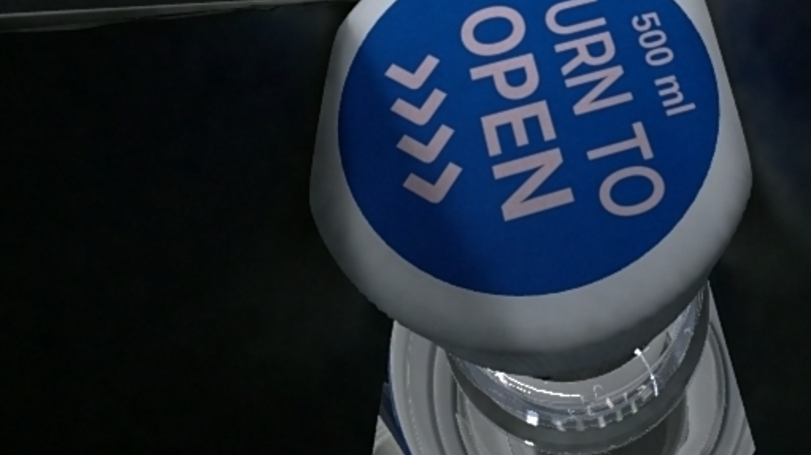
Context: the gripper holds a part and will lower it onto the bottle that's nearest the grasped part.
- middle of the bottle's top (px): (566, 256)
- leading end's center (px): (547, 175)
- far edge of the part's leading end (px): (513, 25)
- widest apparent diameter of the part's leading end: 367 px
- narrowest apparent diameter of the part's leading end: 351 px
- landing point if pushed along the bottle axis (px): (555, 211)
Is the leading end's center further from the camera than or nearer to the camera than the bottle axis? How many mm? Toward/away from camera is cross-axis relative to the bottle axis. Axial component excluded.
further, 4.5 mm
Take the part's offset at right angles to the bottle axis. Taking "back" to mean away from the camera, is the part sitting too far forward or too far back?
too far back
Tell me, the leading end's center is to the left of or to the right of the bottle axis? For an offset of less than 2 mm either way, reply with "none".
none
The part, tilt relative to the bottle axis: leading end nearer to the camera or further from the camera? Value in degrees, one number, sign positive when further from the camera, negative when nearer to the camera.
2.7
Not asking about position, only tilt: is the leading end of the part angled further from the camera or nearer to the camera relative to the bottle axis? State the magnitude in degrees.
further, 2.7°
